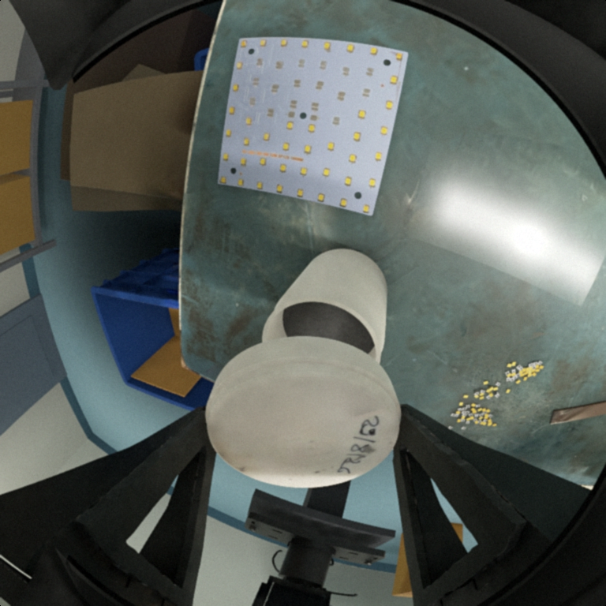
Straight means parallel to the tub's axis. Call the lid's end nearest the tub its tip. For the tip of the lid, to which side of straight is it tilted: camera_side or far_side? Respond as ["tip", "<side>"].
["tip", "far_side"]
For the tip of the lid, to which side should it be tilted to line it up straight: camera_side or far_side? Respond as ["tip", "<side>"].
["tip", "camera_side"]
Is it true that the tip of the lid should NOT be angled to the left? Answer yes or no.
yes
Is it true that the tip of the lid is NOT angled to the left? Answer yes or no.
no
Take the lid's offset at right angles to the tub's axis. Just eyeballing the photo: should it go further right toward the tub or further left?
It should go further left.
